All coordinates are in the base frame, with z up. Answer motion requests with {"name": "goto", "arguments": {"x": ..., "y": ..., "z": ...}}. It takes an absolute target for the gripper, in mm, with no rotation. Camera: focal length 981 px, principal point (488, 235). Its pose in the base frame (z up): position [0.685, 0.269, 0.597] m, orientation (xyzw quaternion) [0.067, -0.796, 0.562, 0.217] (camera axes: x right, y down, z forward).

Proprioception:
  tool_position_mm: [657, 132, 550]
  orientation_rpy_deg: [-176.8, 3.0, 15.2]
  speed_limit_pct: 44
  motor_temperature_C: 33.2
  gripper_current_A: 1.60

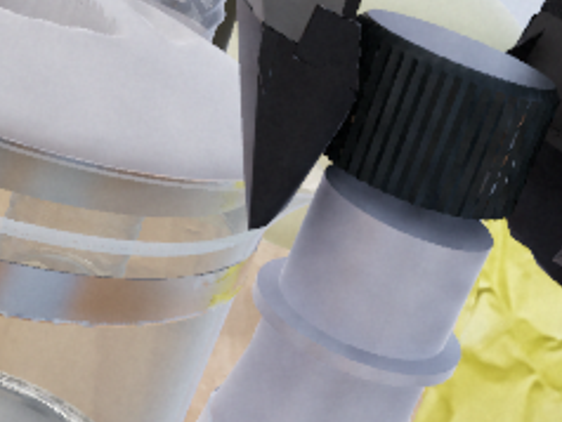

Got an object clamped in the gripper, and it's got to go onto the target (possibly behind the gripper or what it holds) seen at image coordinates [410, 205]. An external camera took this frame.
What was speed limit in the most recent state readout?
44%

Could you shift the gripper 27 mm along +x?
{"name": "goto", "arguments": {"x": 684, "y": 132, "z": 550}}
